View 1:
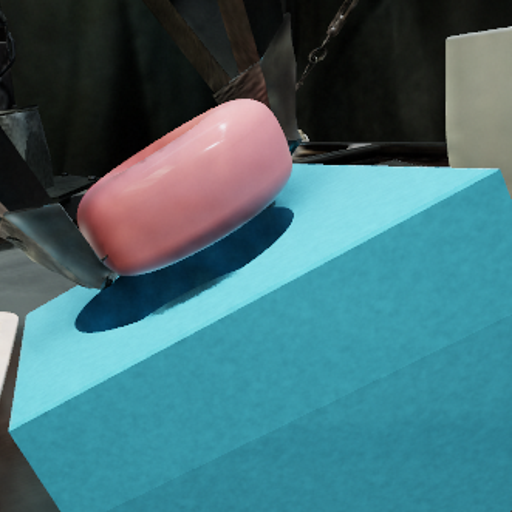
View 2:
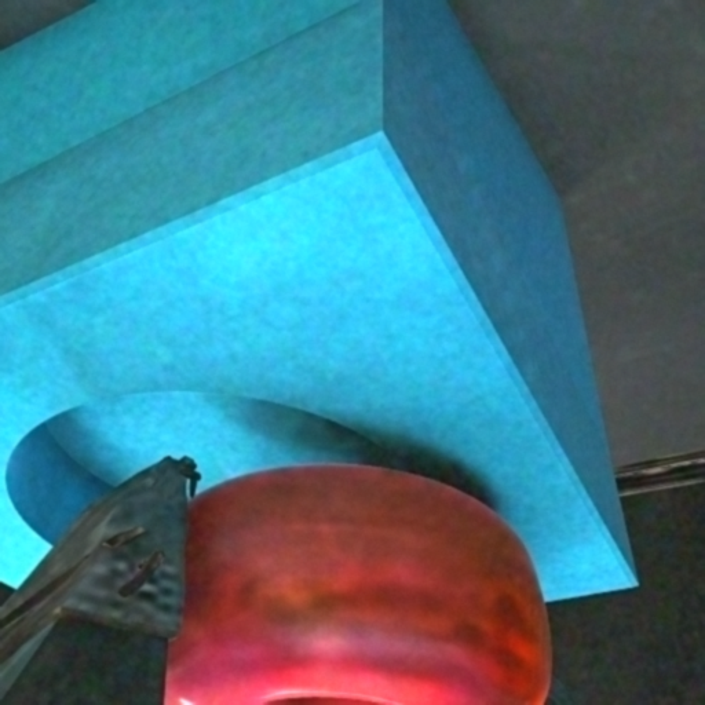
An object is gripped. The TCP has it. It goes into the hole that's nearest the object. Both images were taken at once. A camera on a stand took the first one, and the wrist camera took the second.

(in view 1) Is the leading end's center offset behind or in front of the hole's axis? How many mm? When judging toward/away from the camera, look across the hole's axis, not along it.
behind, 15.9 mm
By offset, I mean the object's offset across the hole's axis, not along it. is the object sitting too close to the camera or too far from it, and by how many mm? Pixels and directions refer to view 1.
too far from the camera, 15.9 mm
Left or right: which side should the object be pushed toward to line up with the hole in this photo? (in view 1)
left
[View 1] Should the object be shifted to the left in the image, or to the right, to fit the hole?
It should be shifted to the left.
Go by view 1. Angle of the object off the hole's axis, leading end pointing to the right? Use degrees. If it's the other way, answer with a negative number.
+1
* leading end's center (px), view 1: (200,230)
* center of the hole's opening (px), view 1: (176,268)
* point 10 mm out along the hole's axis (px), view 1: (159,236)
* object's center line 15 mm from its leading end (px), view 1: (175,184)
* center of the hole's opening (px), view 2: (220,516)
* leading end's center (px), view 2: (341,548)
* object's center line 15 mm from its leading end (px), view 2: (336,646)
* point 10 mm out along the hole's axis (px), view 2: (210,579)
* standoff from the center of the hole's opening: 2.9 mm
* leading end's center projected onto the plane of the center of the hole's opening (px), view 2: (342,531)
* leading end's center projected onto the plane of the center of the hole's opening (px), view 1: (205,238)
